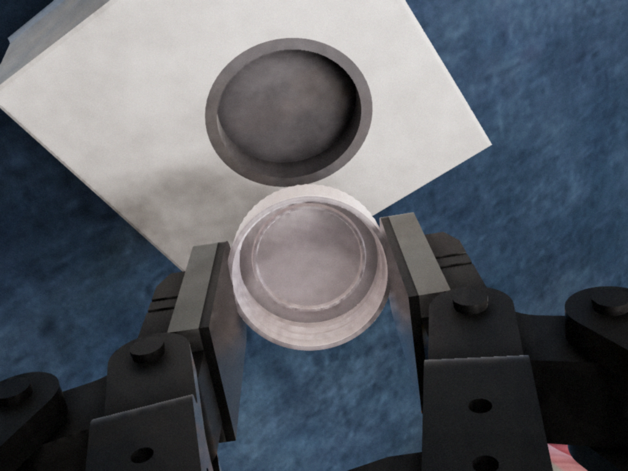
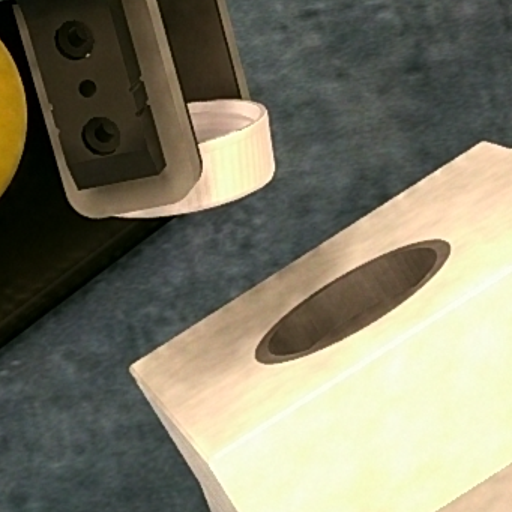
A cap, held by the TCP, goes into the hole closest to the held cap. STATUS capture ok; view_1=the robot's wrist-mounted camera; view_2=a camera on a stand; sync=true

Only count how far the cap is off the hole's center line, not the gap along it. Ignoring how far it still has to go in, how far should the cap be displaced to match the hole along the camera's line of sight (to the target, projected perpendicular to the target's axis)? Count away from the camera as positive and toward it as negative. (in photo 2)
-7 mm

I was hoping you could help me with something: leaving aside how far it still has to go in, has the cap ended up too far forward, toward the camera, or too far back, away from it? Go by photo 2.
back

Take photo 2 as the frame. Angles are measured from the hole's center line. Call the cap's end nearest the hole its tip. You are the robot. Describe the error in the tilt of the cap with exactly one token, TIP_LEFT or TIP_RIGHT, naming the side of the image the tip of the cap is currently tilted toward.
TIP_LEFT

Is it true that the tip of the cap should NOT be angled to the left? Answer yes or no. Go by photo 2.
yes

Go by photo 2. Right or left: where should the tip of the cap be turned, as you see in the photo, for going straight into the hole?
right

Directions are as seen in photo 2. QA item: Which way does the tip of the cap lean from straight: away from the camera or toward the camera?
The tip leans 5° away from the camera.

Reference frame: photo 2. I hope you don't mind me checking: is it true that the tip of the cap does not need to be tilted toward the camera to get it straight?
No

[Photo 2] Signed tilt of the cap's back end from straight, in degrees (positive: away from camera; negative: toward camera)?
-5°

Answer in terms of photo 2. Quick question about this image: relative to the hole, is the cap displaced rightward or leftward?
It's displaced leftward.
